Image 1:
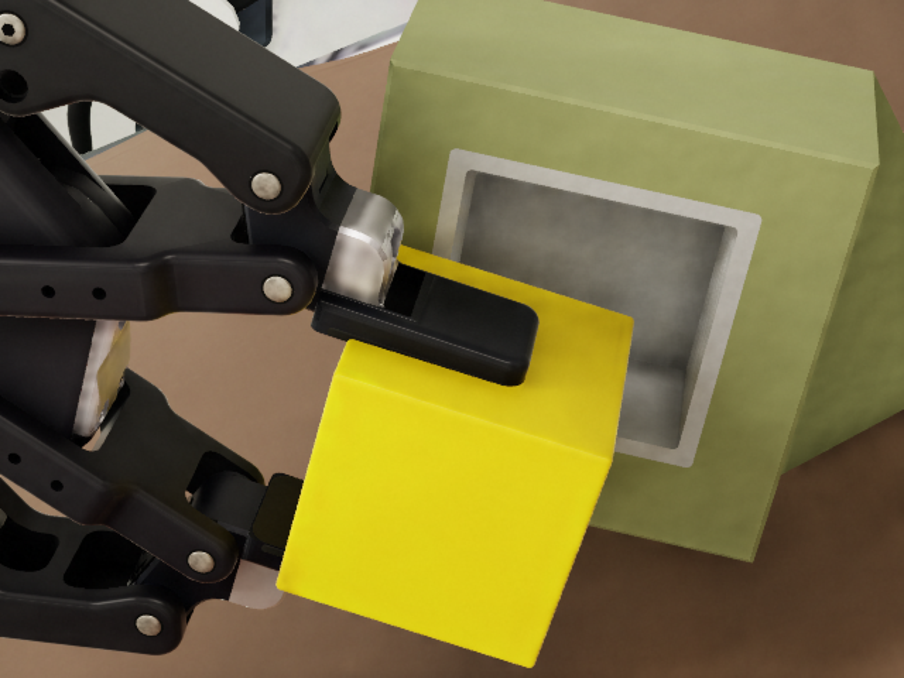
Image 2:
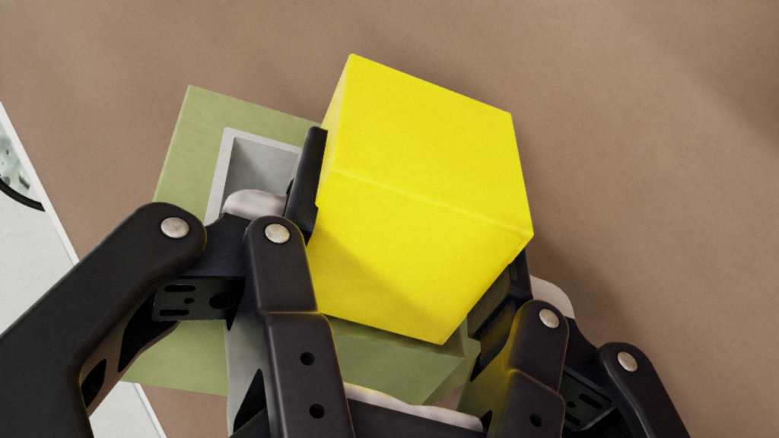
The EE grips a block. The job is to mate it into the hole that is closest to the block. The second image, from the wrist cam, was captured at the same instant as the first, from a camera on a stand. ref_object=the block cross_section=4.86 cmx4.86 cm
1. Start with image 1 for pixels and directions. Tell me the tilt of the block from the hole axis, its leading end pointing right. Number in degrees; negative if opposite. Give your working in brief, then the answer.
Leading end at (478, 381)
30 mm back along its center line: (454, 467)
If it were straight, that would be at (454, 470)
The difference has a component of 0.6 px left
At about 5.53 px/mm, that's 0.6 / 5.53 = 0.1 mm
Its rear end leans asin(0.1 / 30) = 0° that way
Answer: 0
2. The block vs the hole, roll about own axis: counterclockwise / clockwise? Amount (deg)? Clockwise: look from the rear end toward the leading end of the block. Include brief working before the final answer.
Across its leading end, its midline runs from (359, 343) to (598, 418)
Matched to the hole, that would run from (356, 353) to (601, 408)
So it's rolled about 6° clockwise
Answer: Clockwise, 6°
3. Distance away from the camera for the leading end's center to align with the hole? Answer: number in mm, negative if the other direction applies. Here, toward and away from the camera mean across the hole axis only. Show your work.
Image 1: leading end at (478, 381), hole at (575, 314)
Image 2: leading end at (366, 258), hole at (306, 210)
Let g be the gap along the axis, d the offset away from image 1's camera, and s the offset to the right in image 1
s ≈ -15.1 mm
In image 1 it looks 16.4 mm out along the axis: 0.52 g + 0.85 d + 0.03 s = 16.4
In image 2 it looks -5.7 mm out along the axis: 0.73 g + 0.16 d + 0.67 s = -5.7
Solving: g = 2.0 mm, d = 18.6 mm
Answer: -18.6
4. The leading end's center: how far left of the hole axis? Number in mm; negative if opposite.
15.1
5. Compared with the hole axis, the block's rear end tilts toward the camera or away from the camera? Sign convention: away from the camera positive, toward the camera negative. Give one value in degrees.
-1
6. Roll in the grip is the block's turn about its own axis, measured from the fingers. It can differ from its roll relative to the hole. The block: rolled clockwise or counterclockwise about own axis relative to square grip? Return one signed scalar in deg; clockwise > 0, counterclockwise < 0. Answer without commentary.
-1
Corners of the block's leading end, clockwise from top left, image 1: (388, 238), (636, 316), (562, 513), (331, 441)
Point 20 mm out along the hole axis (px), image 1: (564, 370)
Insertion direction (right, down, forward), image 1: [0.16, -0.52, 0.84]
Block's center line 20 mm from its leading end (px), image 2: (391, 213)
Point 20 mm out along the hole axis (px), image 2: (327, 163)
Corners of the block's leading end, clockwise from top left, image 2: (299, 179), (438, 224), (442, 347), (272, 301)
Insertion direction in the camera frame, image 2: [-0.39, 0.65, 0.65]
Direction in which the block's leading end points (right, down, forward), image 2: [-0.38, 0.66, 0.65]
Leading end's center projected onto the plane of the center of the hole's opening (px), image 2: (364, 261)
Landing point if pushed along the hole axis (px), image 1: (479, 376)
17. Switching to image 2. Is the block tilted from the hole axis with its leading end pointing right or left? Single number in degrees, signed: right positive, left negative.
1
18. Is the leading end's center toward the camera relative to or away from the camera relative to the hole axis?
Toward
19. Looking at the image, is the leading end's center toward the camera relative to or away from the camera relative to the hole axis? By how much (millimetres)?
Toward, 8.4 mm
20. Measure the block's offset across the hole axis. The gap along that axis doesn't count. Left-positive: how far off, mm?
-22.6 mm
